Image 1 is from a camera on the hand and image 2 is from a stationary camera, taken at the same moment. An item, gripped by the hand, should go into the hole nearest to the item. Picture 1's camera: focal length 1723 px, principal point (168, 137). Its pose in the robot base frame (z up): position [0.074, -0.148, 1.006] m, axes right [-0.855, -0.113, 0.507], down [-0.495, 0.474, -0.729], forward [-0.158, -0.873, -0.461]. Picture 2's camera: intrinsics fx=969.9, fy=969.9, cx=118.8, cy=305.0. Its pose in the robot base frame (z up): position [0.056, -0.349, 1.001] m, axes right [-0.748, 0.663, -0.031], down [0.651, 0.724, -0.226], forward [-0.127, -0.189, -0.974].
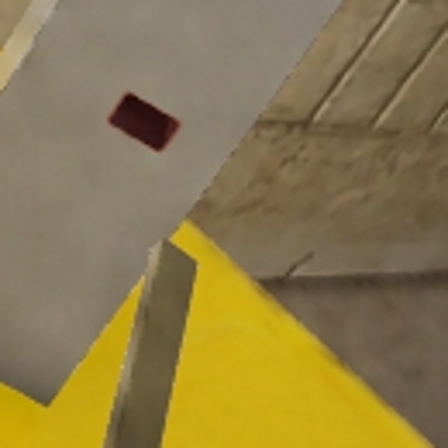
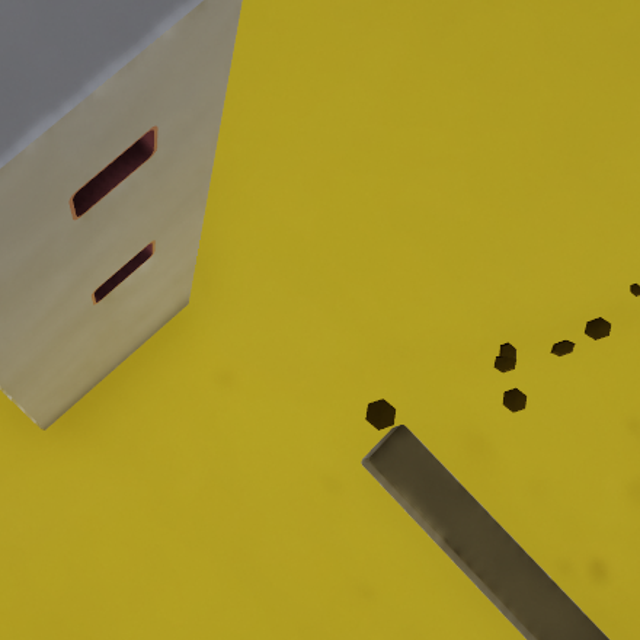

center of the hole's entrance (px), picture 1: (144, 122)
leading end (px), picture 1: (175, 254)
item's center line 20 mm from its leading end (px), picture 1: (153, 352)
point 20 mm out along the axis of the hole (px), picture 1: (126, 189)
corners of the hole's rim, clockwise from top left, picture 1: (127, 91), (181, 122), (160, 152), (107, 121)
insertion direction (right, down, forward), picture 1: [0.11, -0.47, 0.87]
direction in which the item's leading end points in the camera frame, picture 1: [0.14, -0.54, 0.83]
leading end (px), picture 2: (380, 442)
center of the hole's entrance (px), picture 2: (123, 273)
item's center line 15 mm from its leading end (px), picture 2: (476, 542)
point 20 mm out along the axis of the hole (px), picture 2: (236, 394)
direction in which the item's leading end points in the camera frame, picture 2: [-0.68, -0.73, 0.11]
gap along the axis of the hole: 34.8 mm
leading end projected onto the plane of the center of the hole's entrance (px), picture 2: (172, 222)
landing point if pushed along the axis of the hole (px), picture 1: (200, 130)

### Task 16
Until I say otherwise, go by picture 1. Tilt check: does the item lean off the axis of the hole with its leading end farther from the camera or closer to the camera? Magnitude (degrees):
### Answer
5° closer

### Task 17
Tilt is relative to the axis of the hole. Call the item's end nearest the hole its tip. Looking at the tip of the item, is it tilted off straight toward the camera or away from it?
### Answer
Toward

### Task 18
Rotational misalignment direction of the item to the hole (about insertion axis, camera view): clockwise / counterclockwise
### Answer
clockwise

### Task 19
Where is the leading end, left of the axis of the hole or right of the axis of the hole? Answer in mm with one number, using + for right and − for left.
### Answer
8.6

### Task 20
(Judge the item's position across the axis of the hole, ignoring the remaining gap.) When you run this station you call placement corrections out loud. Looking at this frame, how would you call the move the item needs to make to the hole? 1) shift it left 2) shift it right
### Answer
1

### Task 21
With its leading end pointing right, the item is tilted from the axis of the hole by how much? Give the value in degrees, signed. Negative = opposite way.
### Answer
1

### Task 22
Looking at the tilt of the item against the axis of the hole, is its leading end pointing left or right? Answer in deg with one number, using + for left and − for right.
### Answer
-1

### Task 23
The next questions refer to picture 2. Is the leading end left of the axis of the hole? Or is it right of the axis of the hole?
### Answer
right

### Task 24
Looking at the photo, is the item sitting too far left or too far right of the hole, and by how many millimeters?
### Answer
Too far right, 8.4 mm
